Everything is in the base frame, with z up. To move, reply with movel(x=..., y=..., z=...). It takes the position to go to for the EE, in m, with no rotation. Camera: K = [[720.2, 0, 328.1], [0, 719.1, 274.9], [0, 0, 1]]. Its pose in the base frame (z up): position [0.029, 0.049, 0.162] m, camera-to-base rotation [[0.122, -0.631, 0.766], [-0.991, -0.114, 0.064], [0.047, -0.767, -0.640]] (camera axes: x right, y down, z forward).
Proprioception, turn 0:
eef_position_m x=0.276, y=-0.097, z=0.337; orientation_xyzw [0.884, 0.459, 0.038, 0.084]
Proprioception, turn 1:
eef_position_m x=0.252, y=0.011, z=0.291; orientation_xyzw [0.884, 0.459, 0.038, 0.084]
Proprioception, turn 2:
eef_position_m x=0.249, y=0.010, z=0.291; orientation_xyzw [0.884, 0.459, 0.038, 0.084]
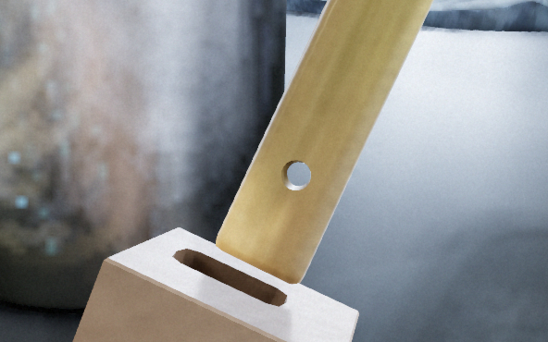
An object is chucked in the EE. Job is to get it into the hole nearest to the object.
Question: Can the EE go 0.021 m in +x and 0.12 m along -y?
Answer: movel(x=0.270, y=-0.110, z=0.291)
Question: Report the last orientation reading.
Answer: [0.884, 0.459, 0.038, 0.084]
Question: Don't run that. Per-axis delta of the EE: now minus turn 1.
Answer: x=-0.003, y=-0.001, z=0.000
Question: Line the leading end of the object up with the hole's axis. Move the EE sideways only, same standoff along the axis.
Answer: movel(x=0.250, y=0.014, z=0.292)
